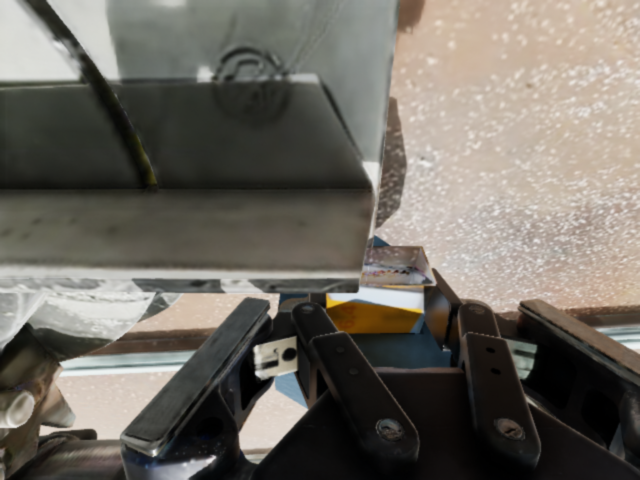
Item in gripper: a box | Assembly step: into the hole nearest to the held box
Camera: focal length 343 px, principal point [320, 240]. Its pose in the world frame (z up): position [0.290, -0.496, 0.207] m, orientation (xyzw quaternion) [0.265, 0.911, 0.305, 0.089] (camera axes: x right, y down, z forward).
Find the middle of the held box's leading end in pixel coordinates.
[366, 312]
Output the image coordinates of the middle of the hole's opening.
[365, 309]
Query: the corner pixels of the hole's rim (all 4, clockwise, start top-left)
[314, 287], [411, 289], [424, 334], [313, 332]
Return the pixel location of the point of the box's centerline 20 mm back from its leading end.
[371, 286]
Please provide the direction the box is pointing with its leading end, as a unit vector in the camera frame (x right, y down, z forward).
[-0.04, 0.76, 0.65]
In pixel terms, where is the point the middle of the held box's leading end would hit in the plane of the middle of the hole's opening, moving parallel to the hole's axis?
[366, 313]
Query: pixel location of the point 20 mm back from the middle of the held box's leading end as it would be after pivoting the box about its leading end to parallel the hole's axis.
[371, 284]
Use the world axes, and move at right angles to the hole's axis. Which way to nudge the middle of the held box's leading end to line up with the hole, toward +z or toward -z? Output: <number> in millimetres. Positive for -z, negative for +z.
2.7
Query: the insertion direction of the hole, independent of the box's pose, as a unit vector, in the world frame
[0.56, 0.83, 0.00]
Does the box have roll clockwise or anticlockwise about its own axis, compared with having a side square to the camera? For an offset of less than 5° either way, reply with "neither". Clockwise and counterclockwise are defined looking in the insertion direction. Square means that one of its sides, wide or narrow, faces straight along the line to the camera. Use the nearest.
Anticlockwise
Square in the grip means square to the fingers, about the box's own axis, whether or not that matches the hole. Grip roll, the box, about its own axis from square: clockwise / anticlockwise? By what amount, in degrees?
1.5° anticlockwise
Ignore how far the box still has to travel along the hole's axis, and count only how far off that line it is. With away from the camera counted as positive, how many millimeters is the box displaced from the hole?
-2.6 mm
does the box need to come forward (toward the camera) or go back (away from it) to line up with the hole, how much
back, 2.6 mm
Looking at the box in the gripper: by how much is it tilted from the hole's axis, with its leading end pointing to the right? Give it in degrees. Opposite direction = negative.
-1.2
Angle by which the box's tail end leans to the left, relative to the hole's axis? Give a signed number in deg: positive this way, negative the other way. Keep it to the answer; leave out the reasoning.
-1.2
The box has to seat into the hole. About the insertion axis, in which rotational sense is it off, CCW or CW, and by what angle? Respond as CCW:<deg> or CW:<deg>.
CCW:2.4
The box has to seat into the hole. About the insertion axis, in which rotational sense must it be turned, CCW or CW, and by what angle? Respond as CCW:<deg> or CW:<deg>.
CW:2.4
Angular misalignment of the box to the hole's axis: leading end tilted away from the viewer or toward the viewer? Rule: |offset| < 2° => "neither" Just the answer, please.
Away
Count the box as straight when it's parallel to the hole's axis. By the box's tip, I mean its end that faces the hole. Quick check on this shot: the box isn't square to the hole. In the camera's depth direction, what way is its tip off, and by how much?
Away from the camera, 3.3°
